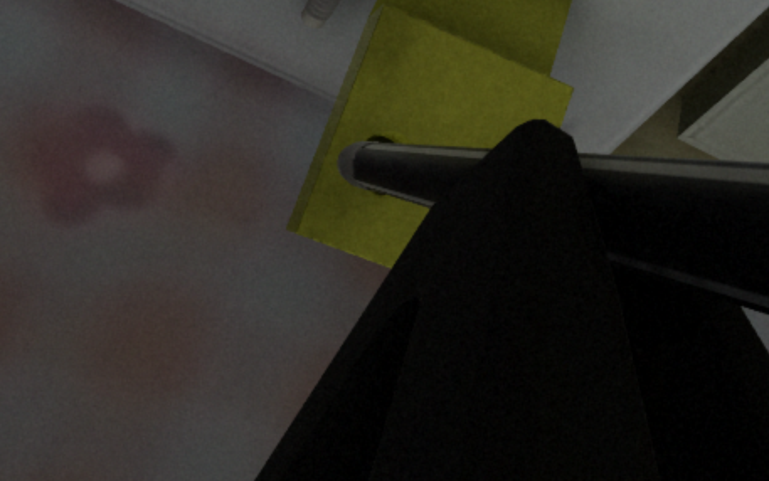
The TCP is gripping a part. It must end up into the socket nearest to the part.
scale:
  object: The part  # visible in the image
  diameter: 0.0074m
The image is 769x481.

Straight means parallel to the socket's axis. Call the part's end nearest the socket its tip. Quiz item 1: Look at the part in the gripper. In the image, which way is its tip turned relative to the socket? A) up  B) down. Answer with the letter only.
A
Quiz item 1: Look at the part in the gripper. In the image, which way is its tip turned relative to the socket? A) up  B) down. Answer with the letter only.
A
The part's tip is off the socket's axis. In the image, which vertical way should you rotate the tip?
Down
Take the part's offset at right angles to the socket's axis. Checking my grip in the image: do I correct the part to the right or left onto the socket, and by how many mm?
Right, 8.5 mm
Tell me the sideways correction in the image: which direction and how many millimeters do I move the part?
Right, 8.5 mm
